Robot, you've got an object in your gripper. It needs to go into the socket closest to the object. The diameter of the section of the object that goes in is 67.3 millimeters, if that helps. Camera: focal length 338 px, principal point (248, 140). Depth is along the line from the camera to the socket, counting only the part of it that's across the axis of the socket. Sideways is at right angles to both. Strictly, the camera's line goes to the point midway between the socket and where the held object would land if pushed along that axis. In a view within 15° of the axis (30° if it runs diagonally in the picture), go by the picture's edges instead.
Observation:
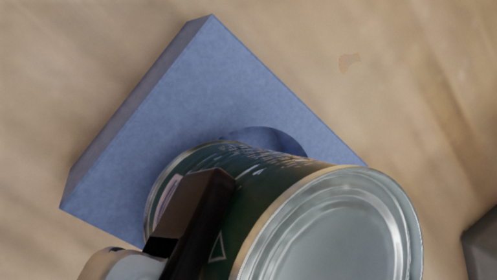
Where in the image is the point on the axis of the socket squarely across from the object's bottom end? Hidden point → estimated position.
(263, 207)

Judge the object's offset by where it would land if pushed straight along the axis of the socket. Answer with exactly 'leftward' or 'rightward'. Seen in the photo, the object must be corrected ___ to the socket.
rightward

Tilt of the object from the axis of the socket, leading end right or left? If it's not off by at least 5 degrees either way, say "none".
Left

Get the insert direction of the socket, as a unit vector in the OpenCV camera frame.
[-0.38, -0.25, 0.89]

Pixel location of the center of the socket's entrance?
(252, 195)

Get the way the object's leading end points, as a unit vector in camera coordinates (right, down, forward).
[-0.50, -0.09, 0.86]

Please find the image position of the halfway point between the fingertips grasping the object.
(291, 213)

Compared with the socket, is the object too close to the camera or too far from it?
Too close

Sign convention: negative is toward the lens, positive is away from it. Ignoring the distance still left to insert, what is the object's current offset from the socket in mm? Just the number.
-13.3

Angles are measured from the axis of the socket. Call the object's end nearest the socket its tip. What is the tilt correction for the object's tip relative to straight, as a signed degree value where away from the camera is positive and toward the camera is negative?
-2°

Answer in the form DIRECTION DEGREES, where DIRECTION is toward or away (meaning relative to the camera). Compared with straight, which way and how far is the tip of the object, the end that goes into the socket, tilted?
away 2

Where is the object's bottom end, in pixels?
(219, 214)
